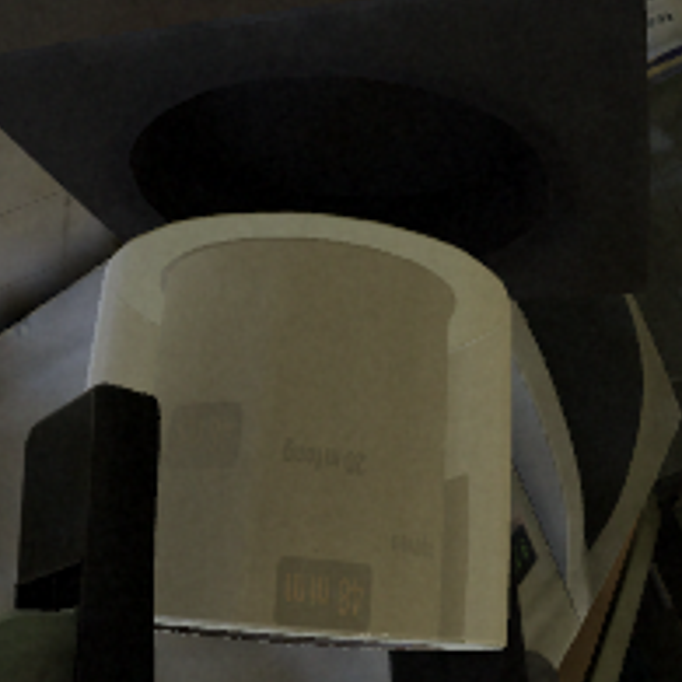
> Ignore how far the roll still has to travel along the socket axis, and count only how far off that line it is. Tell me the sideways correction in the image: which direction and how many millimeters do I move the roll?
Right, 3 mm

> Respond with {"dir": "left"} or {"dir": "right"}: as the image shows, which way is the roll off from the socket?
{"dir": "left"}

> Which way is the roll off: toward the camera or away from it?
Away from the camera, 8 mm.

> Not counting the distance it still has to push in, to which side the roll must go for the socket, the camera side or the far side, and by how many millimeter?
To the camera side, 8 mm.
